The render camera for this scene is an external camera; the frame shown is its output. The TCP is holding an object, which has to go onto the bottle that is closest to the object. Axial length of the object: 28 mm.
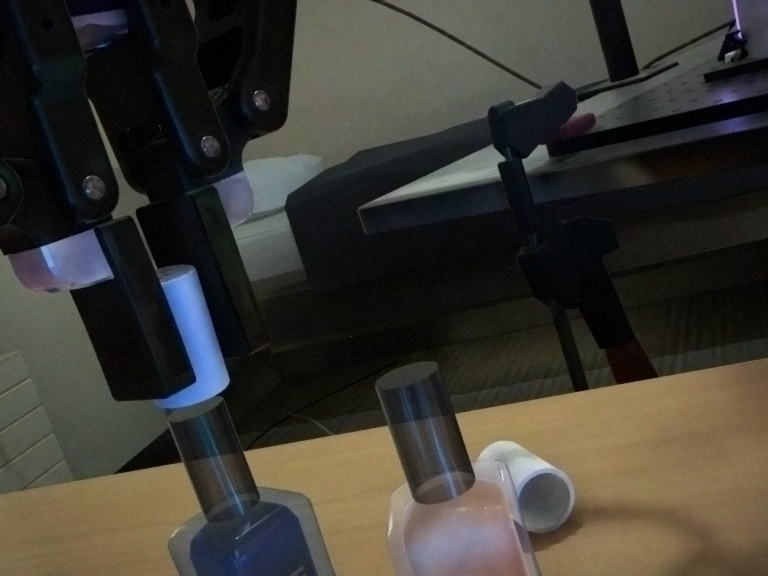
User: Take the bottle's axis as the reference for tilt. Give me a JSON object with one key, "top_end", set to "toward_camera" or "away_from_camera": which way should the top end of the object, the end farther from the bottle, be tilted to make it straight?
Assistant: {"top_end": "away_from_camera"}
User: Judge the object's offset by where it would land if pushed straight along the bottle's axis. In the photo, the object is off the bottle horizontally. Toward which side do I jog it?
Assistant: The left side
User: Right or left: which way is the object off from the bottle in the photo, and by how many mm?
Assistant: Right, 0.9 mm
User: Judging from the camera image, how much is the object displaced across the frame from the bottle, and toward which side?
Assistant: 0.9 mm toward the right
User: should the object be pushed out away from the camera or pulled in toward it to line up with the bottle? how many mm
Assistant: pulled in toward the camera, 1.7 mm
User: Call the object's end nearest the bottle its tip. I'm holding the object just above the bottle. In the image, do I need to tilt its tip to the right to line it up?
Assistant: Yes
